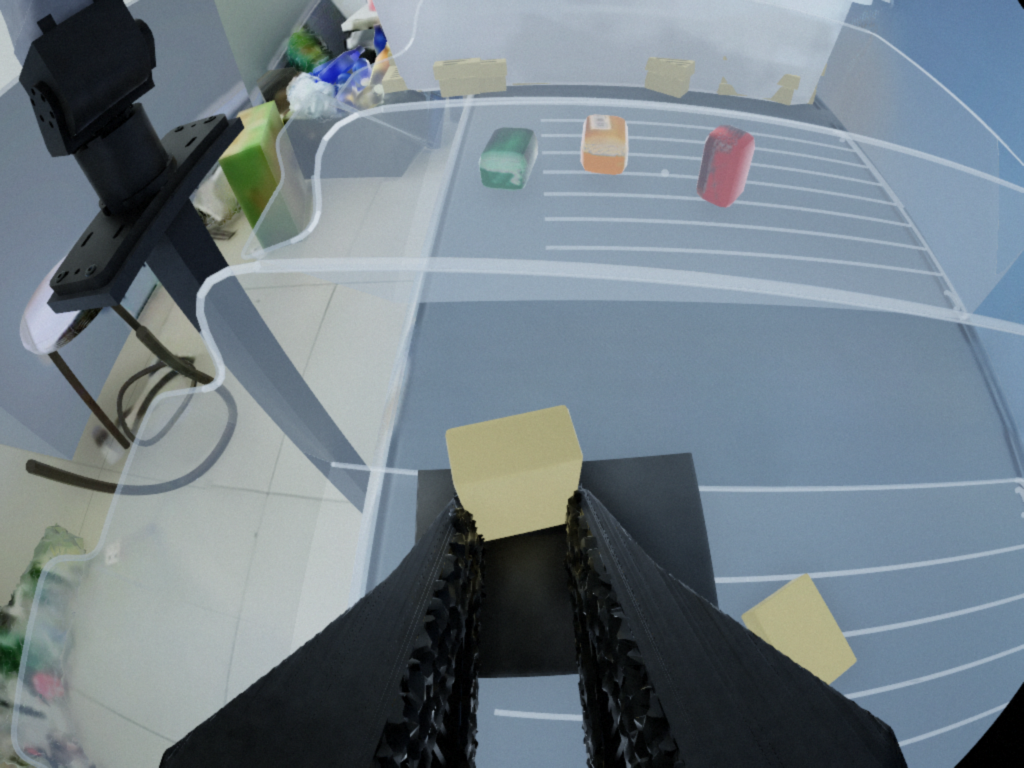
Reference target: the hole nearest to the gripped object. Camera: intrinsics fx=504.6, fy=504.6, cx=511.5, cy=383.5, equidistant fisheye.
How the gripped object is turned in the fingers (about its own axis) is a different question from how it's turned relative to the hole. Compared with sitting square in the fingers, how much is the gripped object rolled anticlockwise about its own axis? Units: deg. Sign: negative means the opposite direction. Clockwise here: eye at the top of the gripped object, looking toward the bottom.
11
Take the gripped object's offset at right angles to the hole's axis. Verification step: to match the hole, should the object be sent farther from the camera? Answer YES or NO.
YES
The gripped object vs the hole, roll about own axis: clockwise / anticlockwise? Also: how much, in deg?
anticlockwise, 10°
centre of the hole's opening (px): [523, 508]
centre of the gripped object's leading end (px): [519, 510]
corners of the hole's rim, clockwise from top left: [472, 485], [572, 479], [576, 532], [472, 538]
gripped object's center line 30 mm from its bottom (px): [512, 448]
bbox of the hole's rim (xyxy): [472, 479, 576, 538]
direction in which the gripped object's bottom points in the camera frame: [0.05, 0.56, 0.83]
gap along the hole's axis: 4.6 mm
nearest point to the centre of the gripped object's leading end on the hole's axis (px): [522, 502]
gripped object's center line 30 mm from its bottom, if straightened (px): [510, 451]
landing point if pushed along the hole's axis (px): [521, 517]
